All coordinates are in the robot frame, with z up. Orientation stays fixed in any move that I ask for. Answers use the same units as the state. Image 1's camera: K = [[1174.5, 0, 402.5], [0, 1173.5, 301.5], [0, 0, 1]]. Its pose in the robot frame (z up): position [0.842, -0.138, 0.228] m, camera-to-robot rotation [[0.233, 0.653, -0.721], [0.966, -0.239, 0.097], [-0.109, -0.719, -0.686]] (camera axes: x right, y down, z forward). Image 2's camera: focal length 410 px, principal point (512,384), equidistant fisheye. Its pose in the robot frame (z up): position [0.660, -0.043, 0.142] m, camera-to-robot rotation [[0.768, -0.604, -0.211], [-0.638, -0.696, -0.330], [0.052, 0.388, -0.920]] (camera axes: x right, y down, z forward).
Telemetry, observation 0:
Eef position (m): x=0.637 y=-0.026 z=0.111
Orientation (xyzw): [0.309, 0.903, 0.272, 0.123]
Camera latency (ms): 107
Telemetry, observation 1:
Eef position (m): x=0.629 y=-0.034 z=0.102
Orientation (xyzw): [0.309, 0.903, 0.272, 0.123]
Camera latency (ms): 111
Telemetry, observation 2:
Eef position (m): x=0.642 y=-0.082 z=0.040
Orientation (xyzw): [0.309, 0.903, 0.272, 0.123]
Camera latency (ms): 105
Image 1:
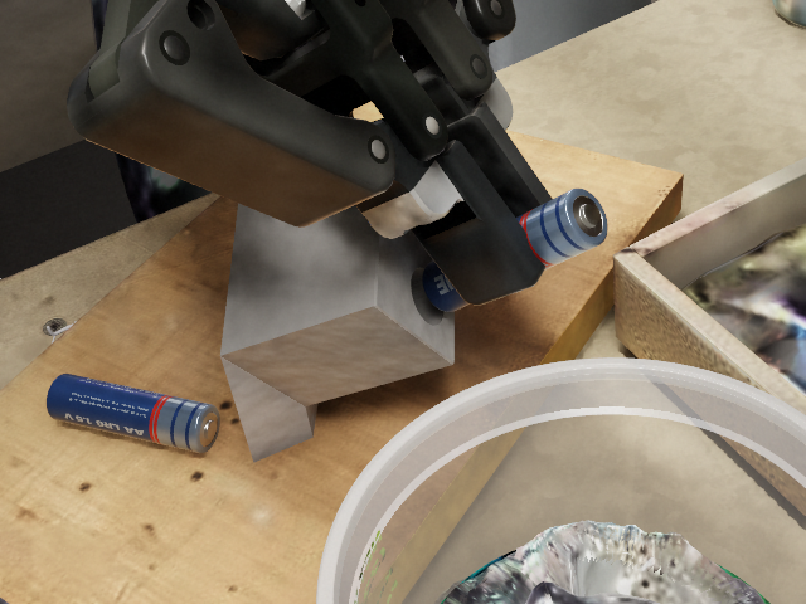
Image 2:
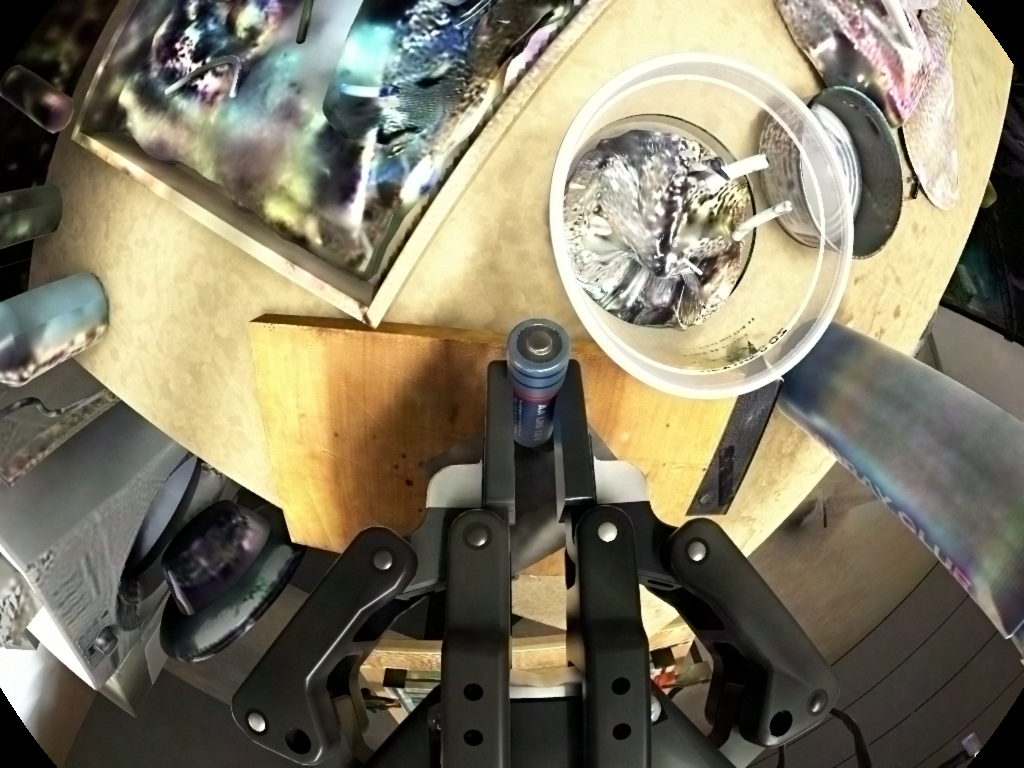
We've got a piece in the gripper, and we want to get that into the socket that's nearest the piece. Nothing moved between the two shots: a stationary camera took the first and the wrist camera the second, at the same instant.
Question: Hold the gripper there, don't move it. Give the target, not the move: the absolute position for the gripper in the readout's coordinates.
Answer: x=0.642 y=-0.082 z=0.040

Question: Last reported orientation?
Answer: [0.309, 0.903, 0.272, 0.123]

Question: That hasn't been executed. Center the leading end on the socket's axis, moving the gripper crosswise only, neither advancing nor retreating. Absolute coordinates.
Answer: x=0.646 y=-0.084 z=0.041
